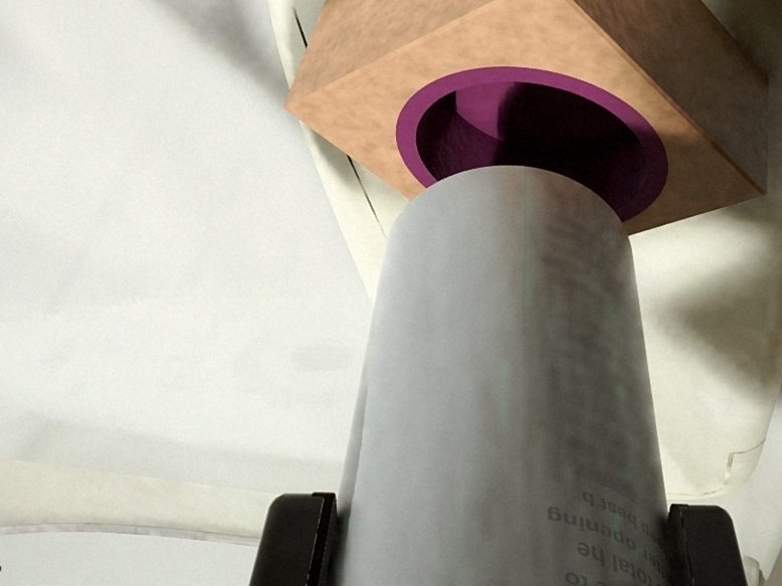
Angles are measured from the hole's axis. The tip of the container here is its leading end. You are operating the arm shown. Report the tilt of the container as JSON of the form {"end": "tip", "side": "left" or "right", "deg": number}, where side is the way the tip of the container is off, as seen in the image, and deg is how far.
{"end": "tip", "side": "left", "deg": 6.2}

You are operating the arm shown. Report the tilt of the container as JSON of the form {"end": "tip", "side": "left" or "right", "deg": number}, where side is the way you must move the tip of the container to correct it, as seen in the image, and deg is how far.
{"end": "tip", "side": "right", "deg": 6.2}

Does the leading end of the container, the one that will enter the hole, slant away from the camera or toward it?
away

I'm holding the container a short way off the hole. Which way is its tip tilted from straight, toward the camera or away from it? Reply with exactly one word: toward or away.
away

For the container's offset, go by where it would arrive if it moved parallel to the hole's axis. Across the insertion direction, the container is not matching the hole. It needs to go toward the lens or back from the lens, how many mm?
Back from the lens, 6.3 mm.

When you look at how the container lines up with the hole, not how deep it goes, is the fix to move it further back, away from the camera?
Yes

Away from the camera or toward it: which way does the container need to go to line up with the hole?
away
